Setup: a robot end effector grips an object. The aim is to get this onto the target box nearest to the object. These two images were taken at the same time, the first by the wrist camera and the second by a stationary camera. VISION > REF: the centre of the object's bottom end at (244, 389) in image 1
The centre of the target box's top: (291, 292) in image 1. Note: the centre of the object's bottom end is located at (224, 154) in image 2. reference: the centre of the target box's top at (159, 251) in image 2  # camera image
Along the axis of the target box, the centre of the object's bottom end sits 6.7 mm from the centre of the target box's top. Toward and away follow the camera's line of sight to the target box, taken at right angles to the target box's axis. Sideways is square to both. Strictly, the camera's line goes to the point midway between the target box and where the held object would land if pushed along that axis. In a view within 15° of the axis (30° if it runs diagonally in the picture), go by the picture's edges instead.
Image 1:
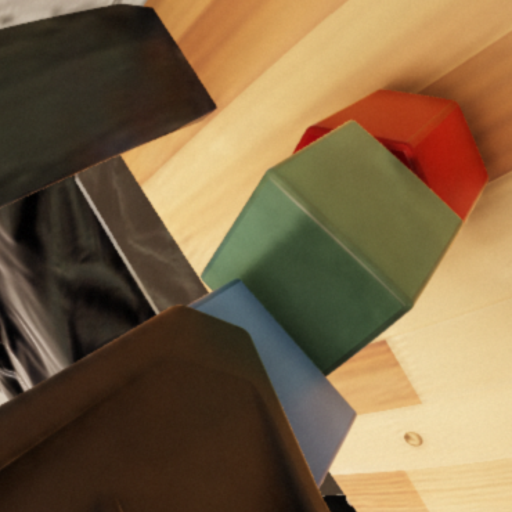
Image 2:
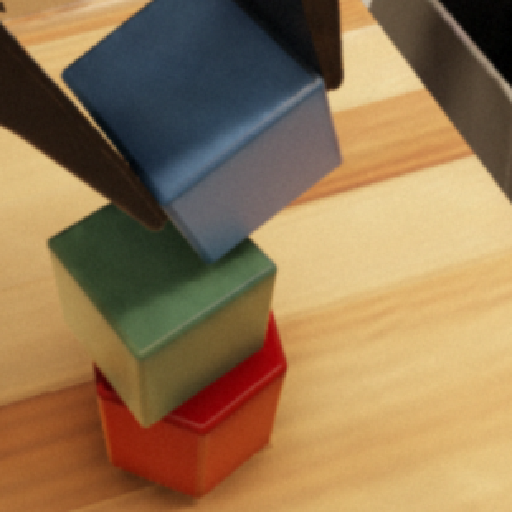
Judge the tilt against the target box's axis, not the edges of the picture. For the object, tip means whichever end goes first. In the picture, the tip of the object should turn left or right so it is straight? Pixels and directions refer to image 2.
left
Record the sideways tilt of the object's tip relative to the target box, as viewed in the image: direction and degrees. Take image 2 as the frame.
Right, 15°
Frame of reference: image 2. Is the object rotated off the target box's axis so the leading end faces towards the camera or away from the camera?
Away
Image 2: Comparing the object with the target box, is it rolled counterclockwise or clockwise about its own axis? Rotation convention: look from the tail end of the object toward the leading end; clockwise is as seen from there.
Clockwise
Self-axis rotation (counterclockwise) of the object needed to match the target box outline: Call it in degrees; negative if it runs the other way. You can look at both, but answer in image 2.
4
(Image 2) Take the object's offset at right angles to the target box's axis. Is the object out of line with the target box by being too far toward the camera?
No
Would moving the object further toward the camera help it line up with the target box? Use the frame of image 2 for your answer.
Yes
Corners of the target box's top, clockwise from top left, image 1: (265, 166), (415, 309), (308, 392), (195, 278)
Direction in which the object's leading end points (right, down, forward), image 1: [0.49, -0.17, 0.86]
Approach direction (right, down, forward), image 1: [0.64, -0.42, 0.65]
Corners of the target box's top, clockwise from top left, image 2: (42, 238), (177, 159), (282, 266), (138, 361)
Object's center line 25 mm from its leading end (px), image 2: (186, 83)
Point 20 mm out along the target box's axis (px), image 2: (157, 180)
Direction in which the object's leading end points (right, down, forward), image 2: [0.34, 0.39, 0.85]
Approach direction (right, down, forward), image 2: [0.07, 0.61, 0.79]
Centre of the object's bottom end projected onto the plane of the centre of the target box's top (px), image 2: (222, 178)
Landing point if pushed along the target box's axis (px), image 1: (265, 367)
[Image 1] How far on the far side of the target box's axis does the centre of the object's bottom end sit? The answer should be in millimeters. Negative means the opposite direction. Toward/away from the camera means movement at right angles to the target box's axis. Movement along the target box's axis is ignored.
18.5
